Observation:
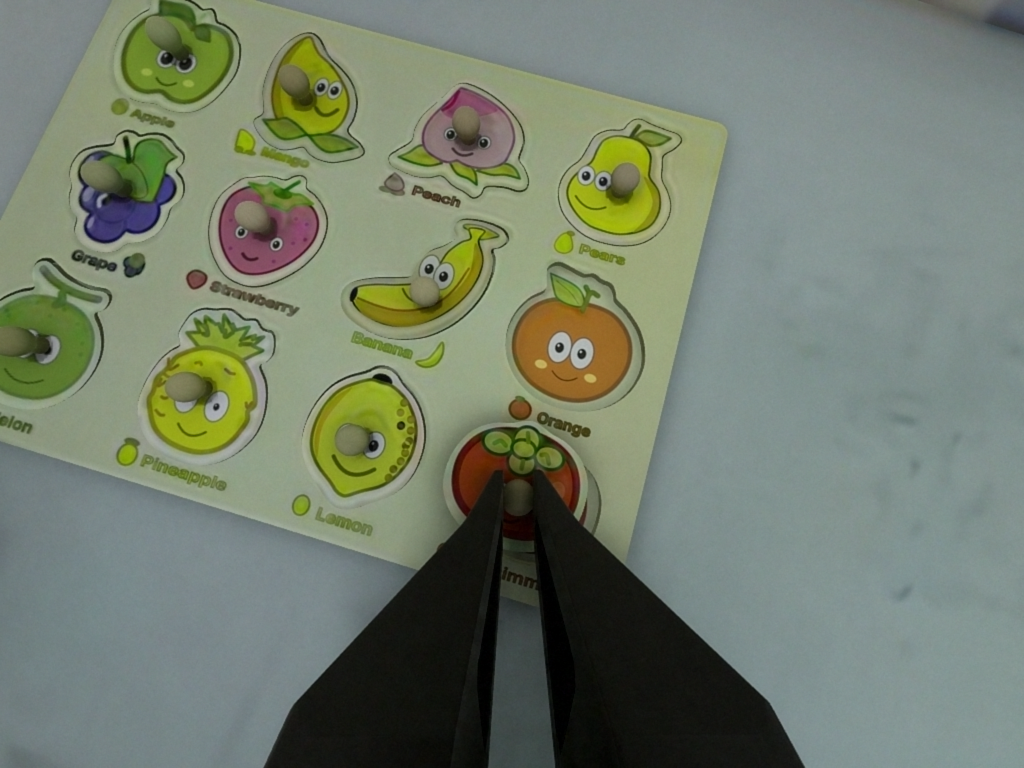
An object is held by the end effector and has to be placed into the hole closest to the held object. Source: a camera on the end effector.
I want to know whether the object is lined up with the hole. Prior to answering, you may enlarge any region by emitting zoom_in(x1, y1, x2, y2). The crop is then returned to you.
zoom_in(350, 320, 640, 610)
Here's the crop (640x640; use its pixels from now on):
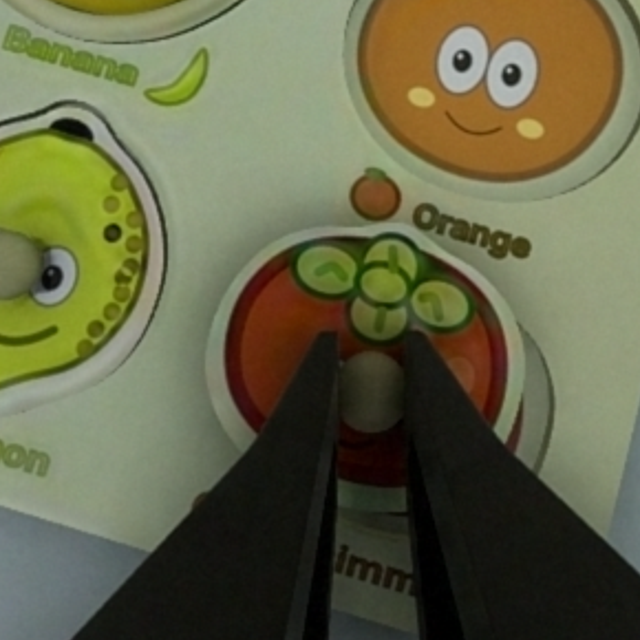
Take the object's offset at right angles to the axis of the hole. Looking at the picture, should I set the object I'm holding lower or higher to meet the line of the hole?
lower
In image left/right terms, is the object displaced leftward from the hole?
Yes
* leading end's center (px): (364, 357)
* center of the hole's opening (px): (402, 405)
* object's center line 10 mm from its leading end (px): (365, 370)
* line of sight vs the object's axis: 11°
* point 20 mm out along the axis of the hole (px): (412, 443)
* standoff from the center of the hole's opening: 5.6 mm
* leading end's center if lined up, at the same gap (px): (405, 414)
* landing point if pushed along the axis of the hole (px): (364, 350)
